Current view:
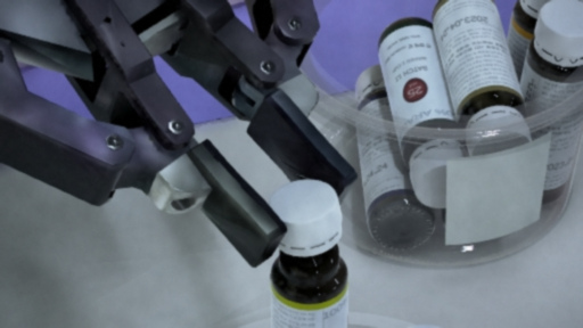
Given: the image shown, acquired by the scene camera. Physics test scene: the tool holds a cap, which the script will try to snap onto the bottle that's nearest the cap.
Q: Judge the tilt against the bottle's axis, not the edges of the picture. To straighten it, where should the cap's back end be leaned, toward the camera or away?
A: It should be leaned toward the camera.
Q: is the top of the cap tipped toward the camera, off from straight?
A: no
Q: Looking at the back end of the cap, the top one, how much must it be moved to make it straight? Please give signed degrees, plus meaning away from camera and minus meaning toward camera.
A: -4°
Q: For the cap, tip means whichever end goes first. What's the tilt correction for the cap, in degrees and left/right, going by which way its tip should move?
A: 8° left
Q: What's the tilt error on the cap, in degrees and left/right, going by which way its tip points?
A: 8° right
